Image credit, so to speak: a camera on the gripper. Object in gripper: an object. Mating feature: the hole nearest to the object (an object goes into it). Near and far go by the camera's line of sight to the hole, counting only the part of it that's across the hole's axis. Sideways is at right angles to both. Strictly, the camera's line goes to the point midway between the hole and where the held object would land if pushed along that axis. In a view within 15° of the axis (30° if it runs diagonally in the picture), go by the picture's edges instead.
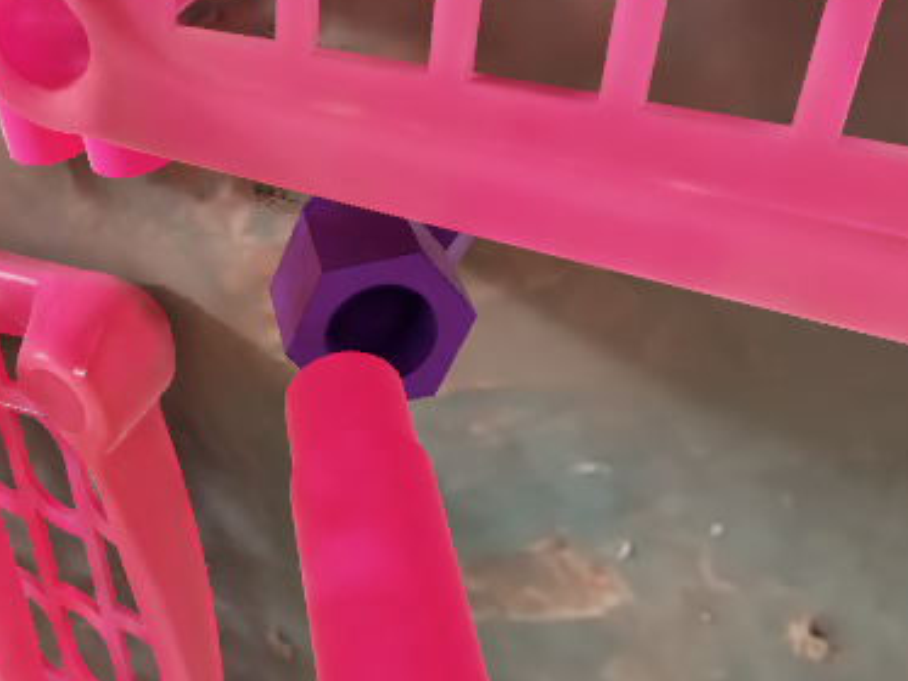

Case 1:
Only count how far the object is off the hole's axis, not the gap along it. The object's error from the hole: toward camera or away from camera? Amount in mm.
Toward camera, 10 mm.
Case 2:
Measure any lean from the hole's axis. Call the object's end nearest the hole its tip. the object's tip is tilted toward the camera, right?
yes
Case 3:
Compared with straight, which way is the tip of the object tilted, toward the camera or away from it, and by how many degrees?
Toward the camera, 8°
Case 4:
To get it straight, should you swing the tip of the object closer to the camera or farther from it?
farther
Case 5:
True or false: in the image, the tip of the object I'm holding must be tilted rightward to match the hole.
False
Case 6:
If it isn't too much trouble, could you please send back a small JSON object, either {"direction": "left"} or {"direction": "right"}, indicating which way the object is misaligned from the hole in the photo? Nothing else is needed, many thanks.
{"direction": "left"}
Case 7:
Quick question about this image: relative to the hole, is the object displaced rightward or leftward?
It's displaced leftward.
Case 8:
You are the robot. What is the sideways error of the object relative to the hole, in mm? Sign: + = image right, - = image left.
-11 mm
